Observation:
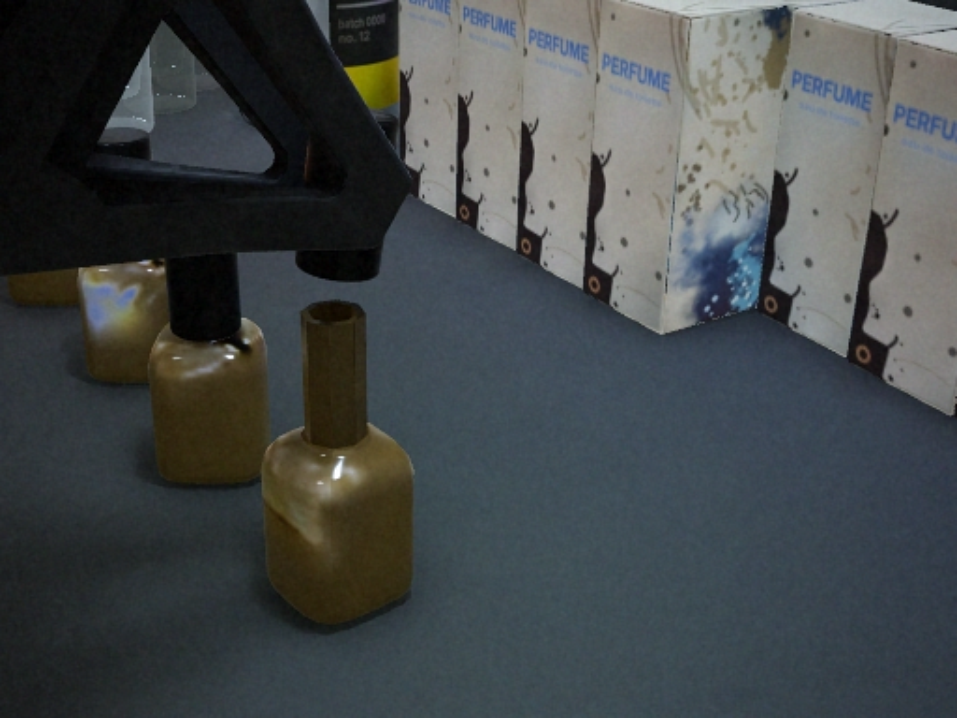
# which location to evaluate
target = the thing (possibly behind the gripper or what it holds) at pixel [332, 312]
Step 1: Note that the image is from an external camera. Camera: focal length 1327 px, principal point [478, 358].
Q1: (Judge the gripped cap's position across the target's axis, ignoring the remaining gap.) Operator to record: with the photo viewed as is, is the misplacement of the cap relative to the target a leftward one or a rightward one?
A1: Rightward

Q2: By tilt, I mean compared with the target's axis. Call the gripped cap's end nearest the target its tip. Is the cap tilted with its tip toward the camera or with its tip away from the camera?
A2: It's tilted 5° with its tip toward the camera.

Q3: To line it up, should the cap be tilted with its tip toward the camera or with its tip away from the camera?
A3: Tilt it 5° with its tip away from the camera.

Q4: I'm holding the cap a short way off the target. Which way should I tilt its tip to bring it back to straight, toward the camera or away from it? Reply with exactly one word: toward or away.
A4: away

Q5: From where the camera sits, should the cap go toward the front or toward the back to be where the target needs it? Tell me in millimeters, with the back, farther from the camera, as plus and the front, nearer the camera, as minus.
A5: -6.4 mm

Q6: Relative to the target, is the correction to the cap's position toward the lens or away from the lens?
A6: Toward the lens

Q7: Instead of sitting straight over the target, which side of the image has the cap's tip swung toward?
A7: Left
